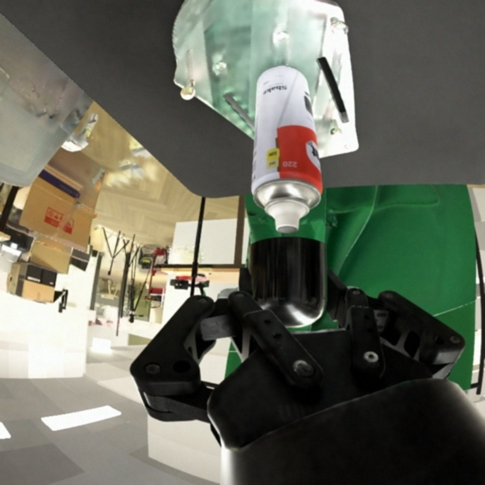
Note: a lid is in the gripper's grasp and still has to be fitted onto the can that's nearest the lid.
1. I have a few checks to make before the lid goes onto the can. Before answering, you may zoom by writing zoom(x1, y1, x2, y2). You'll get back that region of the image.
zoom(230, 200, 370, 340)
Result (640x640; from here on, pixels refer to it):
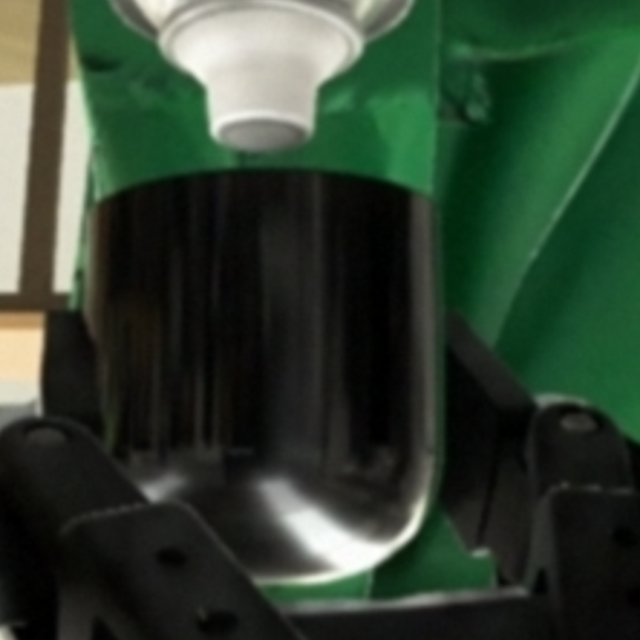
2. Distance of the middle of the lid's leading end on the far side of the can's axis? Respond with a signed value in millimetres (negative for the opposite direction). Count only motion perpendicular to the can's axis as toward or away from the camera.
2.8
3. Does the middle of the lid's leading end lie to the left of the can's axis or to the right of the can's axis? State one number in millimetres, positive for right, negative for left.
0.4
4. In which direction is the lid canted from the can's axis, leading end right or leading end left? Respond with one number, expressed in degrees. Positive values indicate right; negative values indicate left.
-1
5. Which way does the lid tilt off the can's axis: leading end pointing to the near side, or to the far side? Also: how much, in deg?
near side, 1°
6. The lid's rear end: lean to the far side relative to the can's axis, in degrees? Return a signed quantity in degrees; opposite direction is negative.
1
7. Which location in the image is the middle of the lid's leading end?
[263, 222]
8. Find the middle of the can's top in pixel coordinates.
[261, 136]
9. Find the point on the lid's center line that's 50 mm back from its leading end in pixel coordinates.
[259, 561]
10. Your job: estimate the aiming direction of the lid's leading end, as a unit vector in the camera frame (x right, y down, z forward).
[0.04, -0.96, 0.29]
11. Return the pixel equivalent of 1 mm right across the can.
6.6
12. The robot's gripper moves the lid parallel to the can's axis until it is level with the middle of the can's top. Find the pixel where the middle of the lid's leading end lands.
[264, 143]
